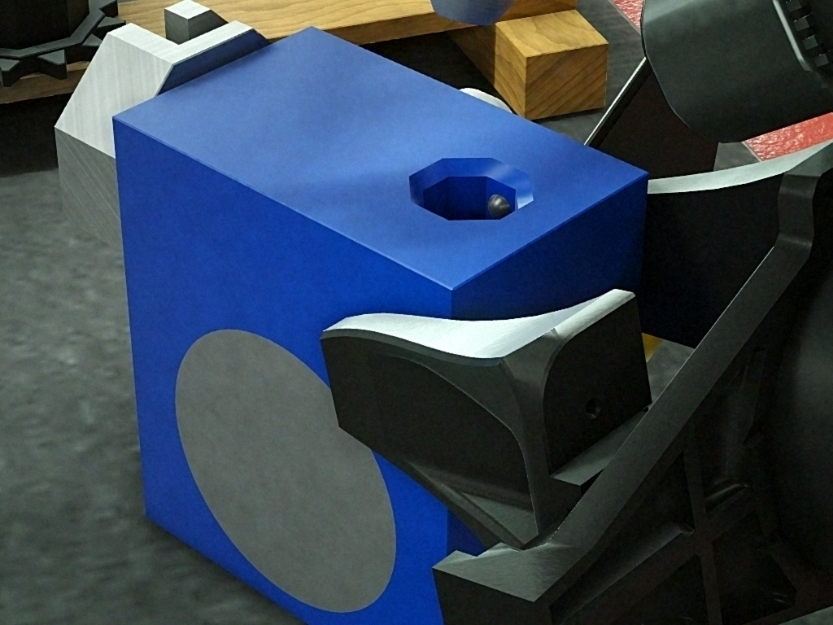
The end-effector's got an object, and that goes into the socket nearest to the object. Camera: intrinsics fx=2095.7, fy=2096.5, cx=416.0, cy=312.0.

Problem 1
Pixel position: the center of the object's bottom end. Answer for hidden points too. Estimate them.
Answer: [464, 16]

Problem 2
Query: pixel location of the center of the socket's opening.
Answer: [471, 188]

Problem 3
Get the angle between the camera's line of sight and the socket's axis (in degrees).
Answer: 60°

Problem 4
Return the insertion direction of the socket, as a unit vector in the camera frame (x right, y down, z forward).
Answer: [0.00, 0.83, 0.56]

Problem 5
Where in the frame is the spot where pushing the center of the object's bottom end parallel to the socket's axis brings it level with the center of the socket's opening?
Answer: [462, 182]

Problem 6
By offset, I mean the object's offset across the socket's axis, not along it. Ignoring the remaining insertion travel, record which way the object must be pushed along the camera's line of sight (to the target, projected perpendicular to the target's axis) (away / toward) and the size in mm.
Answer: Toward, 2.1 mm

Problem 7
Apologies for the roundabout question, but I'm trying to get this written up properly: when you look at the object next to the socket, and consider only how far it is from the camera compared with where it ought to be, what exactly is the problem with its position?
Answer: It's too far from the camera

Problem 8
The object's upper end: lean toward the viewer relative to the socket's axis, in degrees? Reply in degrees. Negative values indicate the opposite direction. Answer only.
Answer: -14

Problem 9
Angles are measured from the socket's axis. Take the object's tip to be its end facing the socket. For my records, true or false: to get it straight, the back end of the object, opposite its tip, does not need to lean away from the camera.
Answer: True
